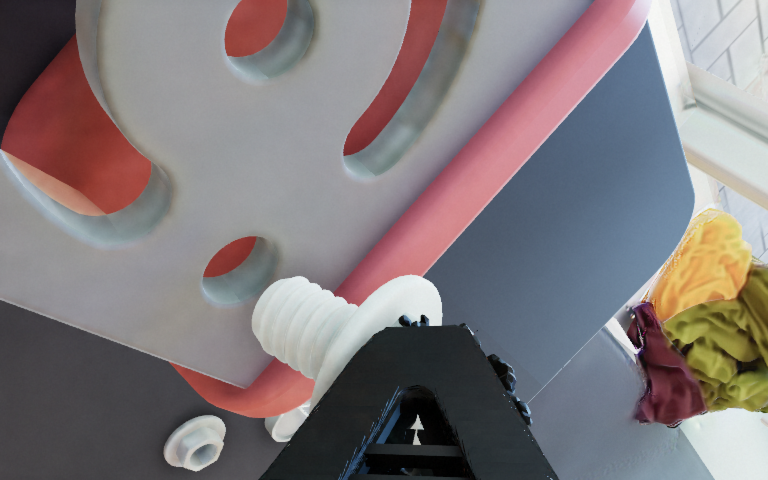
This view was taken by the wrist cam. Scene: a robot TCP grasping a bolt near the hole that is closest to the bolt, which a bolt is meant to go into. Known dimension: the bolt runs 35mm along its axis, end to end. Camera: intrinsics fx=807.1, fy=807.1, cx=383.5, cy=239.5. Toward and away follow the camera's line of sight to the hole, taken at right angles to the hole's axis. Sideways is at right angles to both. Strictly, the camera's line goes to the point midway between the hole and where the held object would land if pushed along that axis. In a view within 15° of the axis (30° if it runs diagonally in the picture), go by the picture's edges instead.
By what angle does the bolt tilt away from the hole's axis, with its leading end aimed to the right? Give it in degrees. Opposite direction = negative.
-17
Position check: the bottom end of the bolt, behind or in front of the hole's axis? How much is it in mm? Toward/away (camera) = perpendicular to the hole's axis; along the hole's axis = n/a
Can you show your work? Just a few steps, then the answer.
Leading end at (276,308), hole at (241,271)
Gap along the axis ≈ 9.5 mm
Pushed straight in, it lands at (252,279)
Its miss has a component of 12.4 px away from the viewer
Scale that way ≈ 3.58 px/mm
Offset = 12.4 / 3.58 = 3.5 mm
=> 3.5 mm behind
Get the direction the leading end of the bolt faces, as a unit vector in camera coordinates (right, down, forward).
[-0.79, -0.38, 0.48]
